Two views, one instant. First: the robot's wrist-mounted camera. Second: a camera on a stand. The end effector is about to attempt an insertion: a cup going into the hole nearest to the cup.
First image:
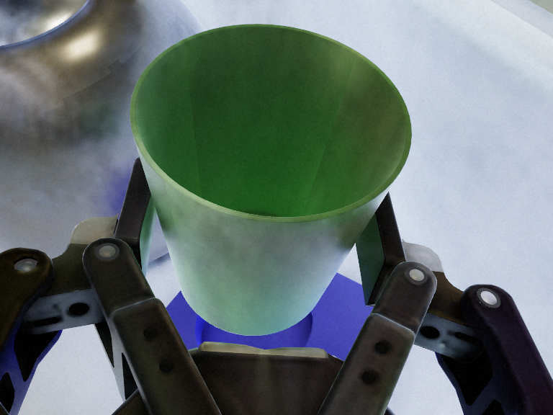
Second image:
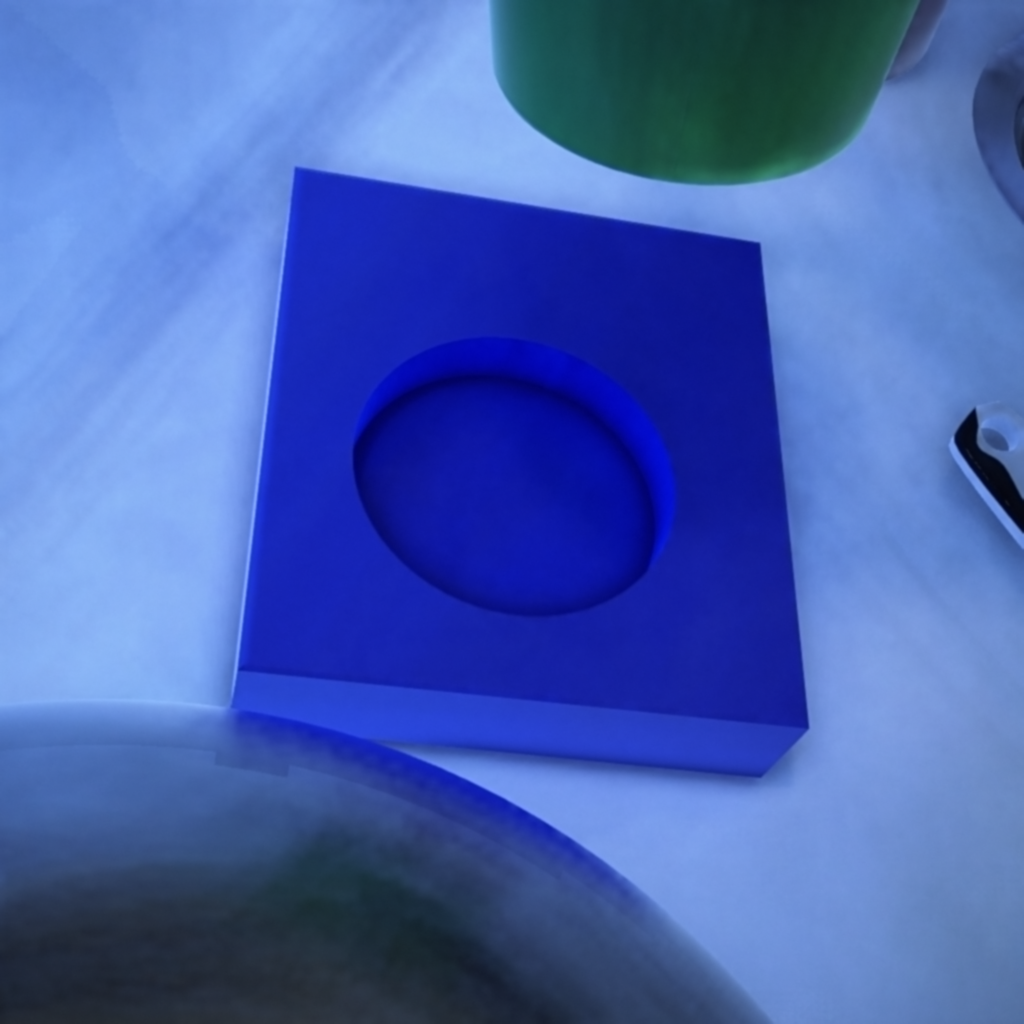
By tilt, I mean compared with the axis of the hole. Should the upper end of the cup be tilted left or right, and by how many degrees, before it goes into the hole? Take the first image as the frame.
Left, 14 degrees

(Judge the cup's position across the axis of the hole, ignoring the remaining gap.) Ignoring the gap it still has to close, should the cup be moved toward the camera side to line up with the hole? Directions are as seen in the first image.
No

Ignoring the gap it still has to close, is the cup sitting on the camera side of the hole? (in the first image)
Yes

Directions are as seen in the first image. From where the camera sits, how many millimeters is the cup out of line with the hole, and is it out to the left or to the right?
6.9 mm, to the right

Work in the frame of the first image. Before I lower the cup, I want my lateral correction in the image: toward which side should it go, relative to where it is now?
The left.

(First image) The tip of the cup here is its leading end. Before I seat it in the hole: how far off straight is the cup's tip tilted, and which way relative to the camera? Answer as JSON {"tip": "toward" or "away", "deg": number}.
{"tip": "away", "deg": 5}

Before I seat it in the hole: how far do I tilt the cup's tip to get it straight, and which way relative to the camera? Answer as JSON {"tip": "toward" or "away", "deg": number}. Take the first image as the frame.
{"tip": "toward", "deg": 5}

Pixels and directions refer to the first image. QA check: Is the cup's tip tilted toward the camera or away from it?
The tip is tilted 5° away from the camera.
